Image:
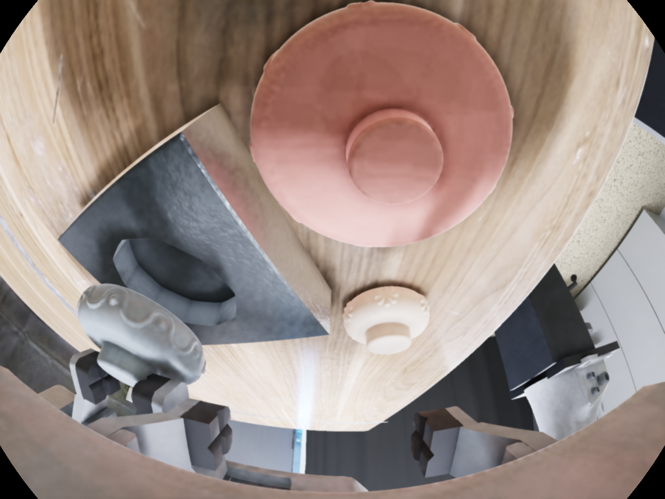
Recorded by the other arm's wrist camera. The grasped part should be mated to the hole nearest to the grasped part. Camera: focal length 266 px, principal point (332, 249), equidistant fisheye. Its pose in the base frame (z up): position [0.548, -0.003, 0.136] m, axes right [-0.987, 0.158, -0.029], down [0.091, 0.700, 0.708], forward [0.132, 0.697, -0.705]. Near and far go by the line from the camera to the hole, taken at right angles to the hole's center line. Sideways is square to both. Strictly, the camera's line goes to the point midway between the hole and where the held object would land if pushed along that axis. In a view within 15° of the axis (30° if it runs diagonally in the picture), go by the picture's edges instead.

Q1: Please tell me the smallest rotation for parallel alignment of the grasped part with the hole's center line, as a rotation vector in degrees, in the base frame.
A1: [-4, 0, 0]
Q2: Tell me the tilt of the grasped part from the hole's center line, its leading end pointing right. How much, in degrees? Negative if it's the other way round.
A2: +3
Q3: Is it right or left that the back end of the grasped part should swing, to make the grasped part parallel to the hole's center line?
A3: right
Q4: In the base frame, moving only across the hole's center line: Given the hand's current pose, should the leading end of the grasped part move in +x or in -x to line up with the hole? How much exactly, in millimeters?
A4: 4.8 mm -x
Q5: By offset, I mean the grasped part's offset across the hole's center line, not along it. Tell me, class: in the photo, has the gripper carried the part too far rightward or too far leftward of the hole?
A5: It has carried it too far leftward.
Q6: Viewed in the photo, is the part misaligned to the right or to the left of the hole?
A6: Left
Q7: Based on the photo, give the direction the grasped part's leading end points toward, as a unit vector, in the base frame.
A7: [0.00, 0.07, -1.00]
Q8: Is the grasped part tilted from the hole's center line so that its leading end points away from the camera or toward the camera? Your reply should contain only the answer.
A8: away
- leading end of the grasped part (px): (146, 324)
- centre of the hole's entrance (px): (171, 289)
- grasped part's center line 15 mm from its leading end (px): (133, 353)
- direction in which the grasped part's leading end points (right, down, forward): [0.04, -0.66, 0.75]
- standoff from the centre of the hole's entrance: 20.3 mm
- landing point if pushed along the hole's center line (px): (163, 287)
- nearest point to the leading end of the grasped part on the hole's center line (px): (156, 327)
